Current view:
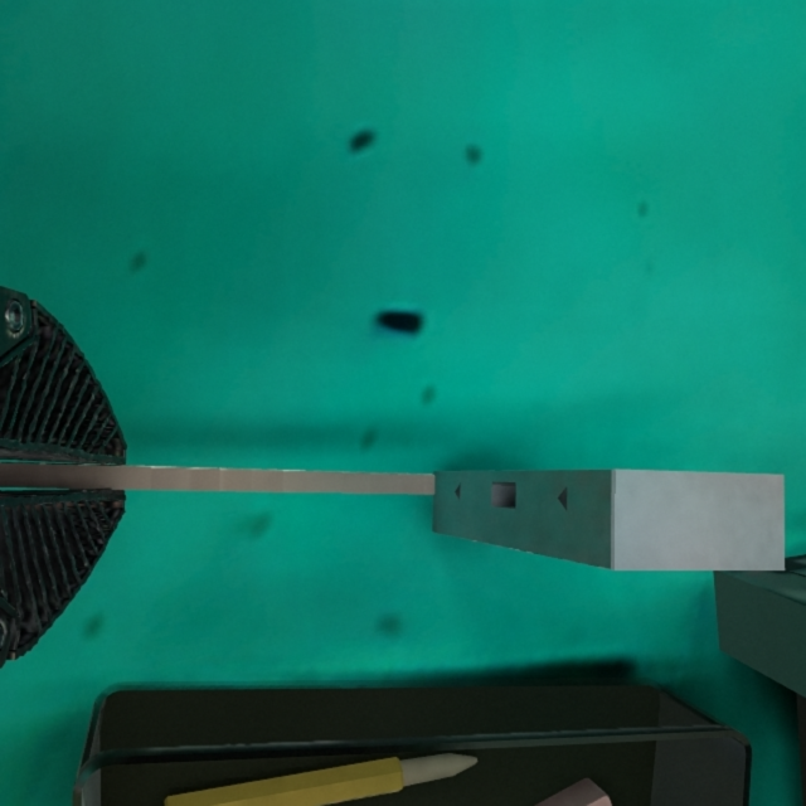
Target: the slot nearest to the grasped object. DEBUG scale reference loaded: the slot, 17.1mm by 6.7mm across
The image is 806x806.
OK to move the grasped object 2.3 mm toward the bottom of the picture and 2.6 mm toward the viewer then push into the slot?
No. That move goes the wrong way. Tilt the grasped object's tail end 13 degrees away from the viewer, pivoting on its leading end. Move the grasped object 2.3 mm toward the bottom of the picture and 2.6 mm away from the viewer. Then guide it straight in.
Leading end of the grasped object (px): x=422, y=483
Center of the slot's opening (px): x=503, y=494
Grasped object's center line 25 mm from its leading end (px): x=331, y=481
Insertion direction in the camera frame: [0.96, 0.05, 0.26]
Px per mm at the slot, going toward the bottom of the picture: 3.8
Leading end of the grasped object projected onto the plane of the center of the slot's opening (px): x=507, y=486
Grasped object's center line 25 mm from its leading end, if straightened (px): x=324, y=481
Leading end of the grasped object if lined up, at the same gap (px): x=419, y=492
